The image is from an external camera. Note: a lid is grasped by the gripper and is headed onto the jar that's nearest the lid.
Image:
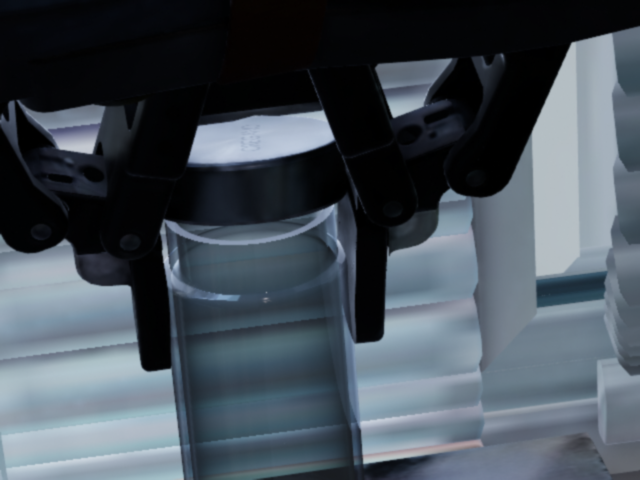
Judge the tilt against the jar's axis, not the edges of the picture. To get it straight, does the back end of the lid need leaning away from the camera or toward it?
Toward the camera

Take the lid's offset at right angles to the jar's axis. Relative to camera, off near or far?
Near
